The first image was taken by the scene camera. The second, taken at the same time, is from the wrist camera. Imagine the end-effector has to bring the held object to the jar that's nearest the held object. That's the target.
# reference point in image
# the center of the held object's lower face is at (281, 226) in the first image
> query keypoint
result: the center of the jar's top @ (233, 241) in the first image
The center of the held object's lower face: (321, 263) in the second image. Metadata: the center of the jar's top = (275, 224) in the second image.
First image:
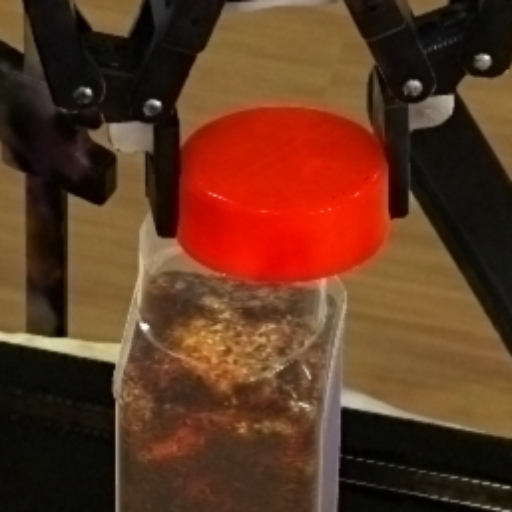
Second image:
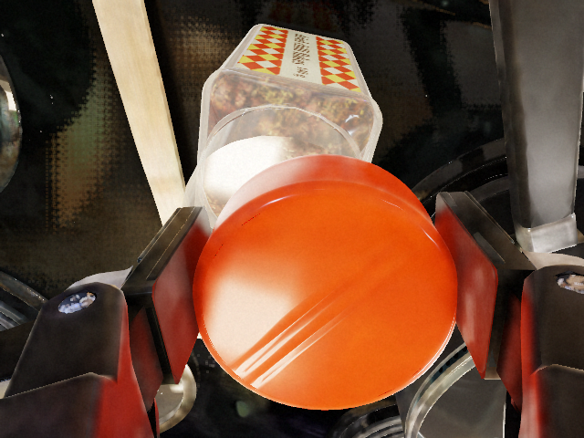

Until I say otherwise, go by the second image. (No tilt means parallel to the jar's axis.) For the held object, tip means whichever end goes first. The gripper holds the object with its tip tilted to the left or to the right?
The tip is tilted to the right.
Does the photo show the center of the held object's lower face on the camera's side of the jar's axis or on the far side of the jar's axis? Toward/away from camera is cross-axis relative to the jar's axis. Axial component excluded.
Far side
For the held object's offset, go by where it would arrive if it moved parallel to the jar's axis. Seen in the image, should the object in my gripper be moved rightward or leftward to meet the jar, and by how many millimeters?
Leftward, 12.4 mm
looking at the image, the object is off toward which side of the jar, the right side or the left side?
the right side
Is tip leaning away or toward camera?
away
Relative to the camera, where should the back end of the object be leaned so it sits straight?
Away from the camera
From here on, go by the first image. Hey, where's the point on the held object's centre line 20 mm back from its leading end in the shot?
(281, 162)
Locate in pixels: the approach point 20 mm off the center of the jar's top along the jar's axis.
(235, 187)
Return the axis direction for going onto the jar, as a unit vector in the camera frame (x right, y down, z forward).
[-0.01, 0.74, 0.67]
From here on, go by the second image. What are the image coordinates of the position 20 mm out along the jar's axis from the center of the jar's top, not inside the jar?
(270, 273)
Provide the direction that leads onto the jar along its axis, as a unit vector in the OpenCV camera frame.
[0.03, -0.54, 0.84]
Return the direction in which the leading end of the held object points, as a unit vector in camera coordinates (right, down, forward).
[0.05, -0.36, 0.93]
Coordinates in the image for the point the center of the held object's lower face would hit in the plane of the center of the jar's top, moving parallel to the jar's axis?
(320, 240)
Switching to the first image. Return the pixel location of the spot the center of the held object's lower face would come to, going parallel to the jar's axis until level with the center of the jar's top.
(280, 254)
